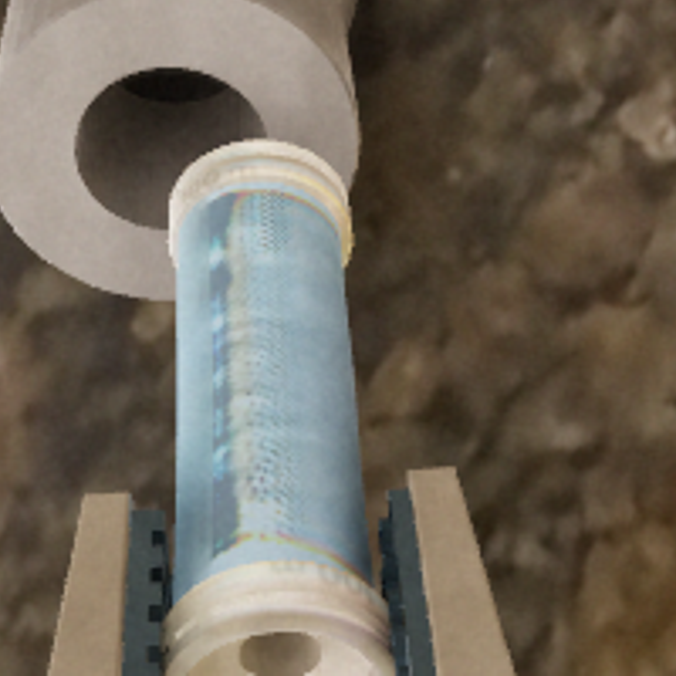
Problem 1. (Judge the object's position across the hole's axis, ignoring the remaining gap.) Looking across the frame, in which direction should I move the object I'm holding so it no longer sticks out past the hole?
To the left.

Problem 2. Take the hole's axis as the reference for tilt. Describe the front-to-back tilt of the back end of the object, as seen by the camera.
Leaning away from the camera

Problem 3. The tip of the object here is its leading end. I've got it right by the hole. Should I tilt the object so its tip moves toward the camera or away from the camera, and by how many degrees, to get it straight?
Tip away from the camera, 6°

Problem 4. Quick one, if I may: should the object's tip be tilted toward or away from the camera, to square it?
Away
